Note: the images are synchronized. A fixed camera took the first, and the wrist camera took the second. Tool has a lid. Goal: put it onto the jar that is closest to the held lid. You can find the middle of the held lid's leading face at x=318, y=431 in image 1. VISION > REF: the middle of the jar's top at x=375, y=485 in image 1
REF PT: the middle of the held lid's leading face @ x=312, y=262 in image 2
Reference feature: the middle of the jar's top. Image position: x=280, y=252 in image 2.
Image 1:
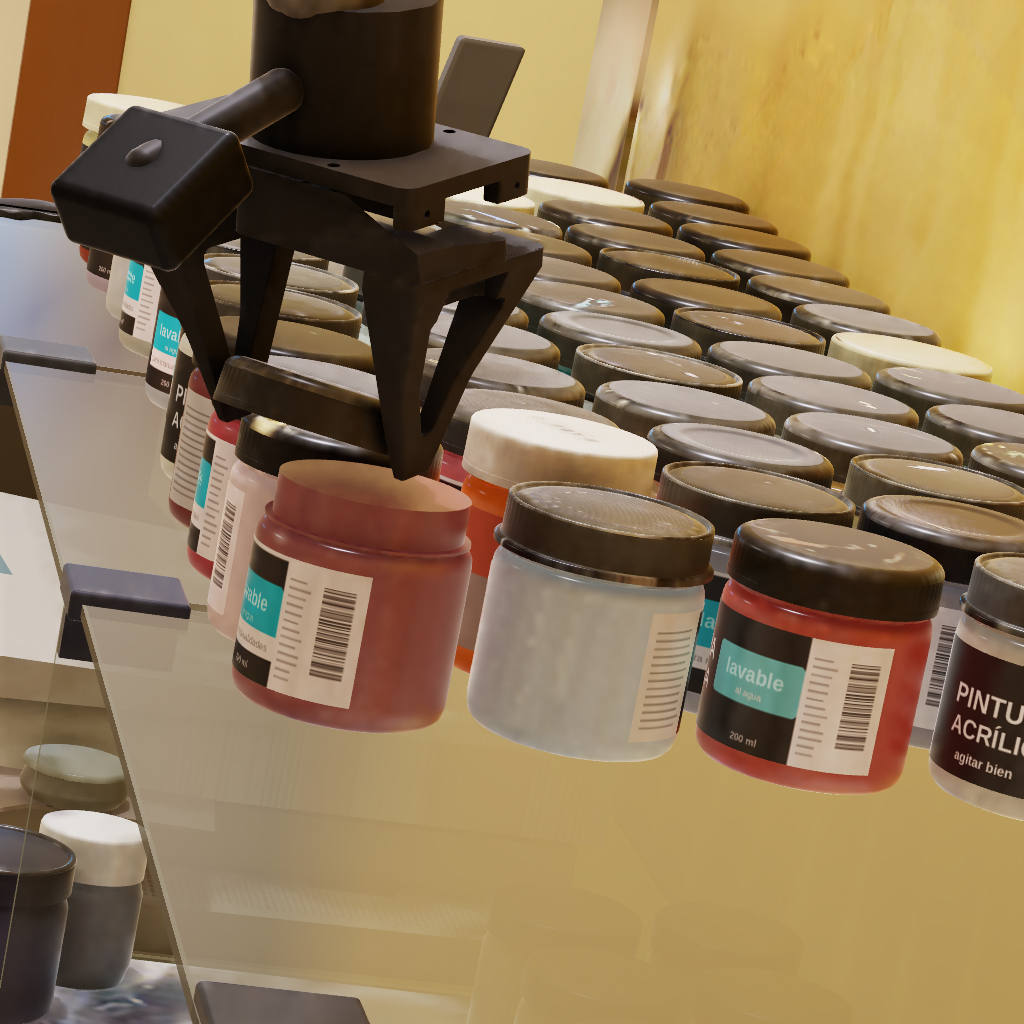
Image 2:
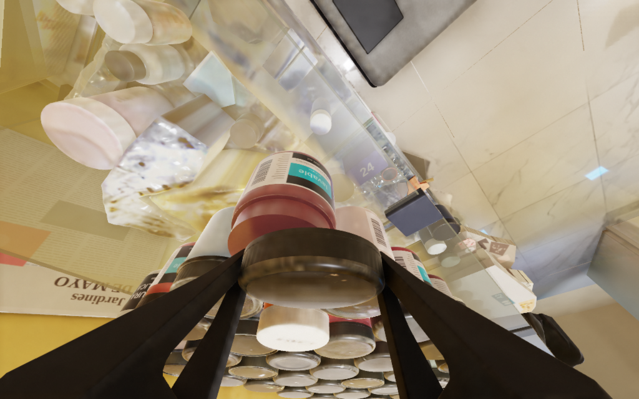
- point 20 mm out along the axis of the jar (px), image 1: x=387, y=423
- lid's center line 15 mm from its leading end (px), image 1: x=332, y=385
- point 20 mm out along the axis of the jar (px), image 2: x=274, y=284
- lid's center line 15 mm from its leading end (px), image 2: x=311, y=293
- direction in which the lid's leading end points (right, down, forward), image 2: [0.01, -0.77, 0.64]
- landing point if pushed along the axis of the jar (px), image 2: x=313, y=243
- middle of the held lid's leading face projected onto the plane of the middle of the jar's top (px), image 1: x=311, y=470
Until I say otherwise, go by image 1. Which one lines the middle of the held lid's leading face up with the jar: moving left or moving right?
right
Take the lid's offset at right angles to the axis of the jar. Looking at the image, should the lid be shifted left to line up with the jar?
No
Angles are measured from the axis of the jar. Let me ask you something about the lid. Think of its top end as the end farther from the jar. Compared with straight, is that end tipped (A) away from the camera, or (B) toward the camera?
A
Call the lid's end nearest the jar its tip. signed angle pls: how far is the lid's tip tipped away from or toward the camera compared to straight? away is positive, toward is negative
-9.8°
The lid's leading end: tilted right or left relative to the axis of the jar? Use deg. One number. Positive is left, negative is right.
7.2
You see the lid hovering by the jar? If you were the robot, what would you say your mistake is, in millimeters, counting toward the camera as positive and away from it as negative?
-4.4 mm
